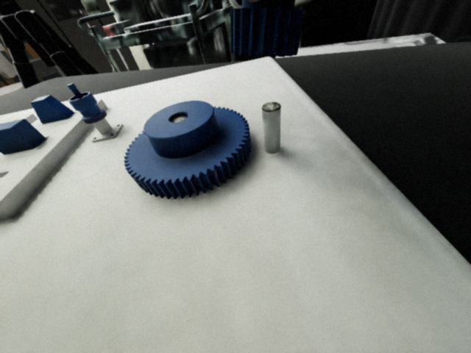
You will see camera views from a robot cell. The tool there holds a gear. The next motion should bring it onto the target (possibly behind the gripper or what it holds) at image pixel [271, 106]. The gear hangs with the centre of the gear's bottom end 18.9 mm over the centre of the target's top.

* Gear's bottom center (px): (263, 52)
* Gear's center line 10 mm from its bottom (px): (267, 12)
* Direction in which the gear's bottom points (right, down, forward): [-0.01, 0.77, 0.64]
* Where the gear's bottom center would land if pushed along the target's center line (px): (266, 107)
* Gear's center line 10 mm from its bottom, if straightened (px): (261, 13)

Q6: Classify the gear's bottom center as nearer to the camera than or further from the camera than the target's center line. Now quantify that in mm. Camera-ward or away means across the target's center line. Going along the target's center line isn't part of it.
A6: 0 mm

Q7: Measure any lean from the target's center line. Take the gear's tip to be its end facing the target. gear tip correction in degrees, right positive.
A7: 9

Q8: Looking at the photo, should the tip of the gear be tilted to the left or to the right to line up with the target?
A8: To the right.

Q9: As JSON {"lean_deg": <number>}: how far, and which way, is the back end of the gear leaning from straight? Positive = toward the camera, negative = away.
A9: {"lean_deg": -8}

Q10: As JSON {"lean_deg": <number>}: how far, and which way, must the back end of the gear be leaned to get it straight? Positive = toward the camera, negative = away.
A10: {"lean_deg": 8}

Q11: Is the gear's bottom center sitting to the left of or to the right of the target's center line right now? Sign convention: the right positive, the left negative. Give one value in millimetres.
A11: -2

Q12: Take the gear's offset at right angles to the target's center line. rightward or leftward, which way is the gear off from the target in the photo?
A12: leftward
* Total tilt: 12 deg
